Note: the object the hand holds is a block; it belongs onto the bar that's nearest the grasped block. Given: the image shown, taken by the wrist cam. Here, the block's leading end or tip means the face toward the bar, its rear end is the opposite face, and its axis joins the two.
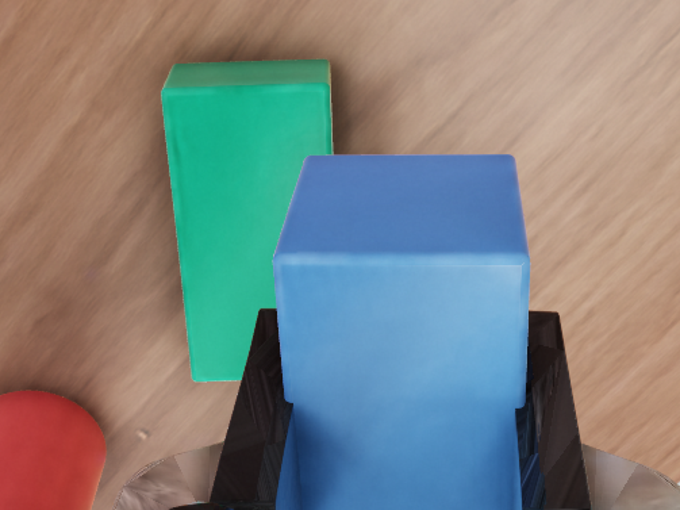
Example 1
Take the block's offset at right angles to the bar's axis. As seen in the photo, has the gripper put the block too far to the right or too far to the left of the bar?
It has put it too far to the right.
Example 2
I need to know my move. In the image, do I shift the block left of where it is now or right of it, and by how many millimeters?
Left of it, 26 mm
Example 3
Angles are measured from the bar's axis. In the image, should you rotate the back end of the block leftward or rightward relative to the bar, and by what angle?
Rightward, 6.1°
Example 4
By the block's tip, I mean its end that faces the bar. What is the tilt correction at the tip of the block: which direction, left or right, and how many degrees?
Left, 6.1°
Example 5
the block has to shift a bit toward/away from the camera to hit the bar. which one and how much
away, 3 mm
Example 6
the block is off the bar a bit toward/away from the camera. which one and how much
toward, 3 mm
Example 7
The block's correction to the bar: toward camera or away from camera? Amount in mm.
Away from camera, 3 mm.
